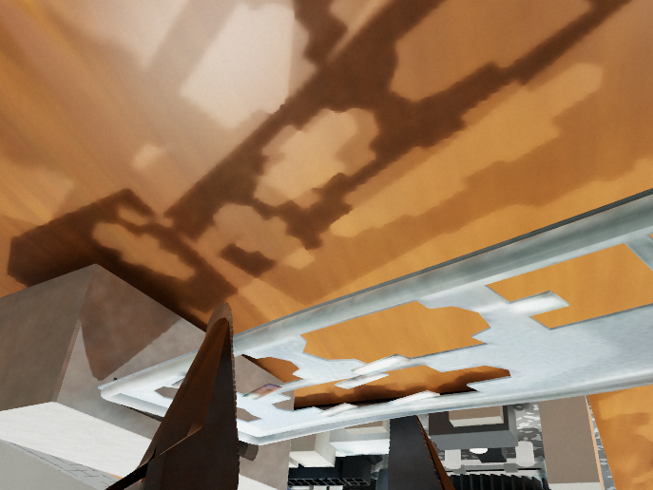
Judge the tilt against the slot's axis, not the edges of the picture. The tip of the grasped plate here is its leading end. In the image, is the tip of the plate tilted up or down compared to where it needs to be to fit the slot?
down

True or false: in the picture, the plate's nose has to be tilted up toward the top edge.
True

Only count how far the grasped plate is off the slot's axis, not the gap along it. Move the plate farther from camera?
Yes

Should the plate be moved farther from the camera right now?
Yes

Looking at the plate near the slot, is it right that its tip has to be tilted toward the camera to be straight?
Yes

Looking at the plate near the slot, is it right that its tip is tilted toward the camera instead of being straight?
No

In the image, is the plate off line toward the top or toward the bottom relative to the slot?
Toward the top
